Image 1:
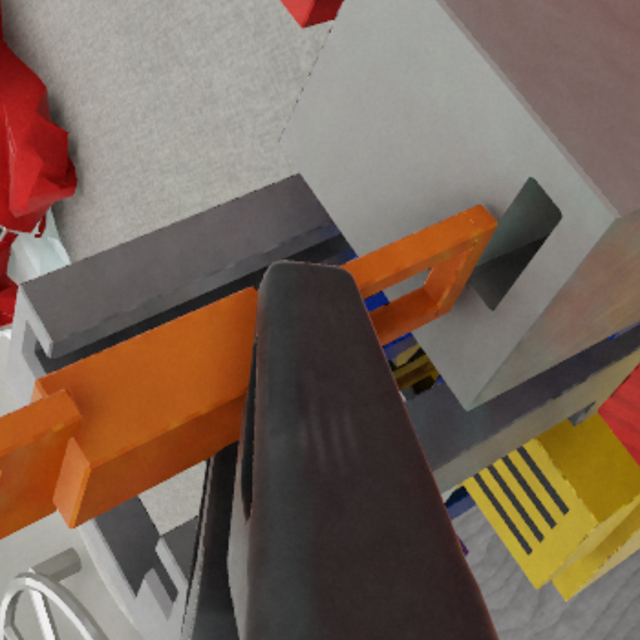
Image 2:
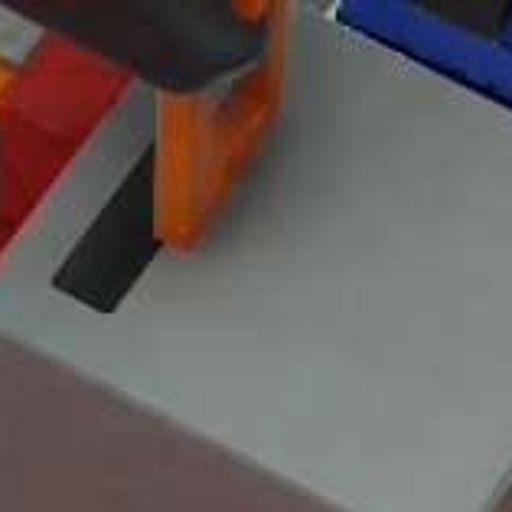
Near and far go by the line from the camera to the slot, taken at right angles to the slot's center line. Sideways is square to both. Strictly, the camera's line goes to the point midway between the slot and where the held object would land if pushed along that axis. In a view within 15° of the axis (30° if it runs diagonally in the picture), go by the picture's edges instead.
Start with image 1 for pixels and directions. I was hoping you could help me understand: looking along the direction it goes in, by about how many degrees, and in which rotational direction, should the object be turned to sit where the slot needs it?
4° clockwise
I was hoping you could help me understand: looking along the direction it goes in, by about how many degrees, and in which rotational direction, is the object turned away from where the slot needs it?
4° counterclockwise
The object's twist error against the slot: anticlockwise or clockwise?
The twist error is anticlockwise.
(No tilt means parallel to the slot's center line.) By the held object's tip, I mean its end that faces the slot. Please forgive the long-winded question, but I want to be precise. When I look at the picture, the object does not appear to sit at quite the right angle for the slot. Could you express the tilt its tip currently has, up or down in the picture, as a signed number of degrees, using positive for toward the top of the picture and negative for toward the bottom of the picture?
+2°
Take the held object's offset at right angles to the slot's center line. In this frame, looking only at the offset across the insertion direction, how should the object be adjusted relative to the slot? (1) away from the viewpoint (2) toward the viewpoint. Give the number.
2
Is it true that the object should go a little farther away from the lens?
No
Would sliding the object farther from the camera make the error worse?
Yes
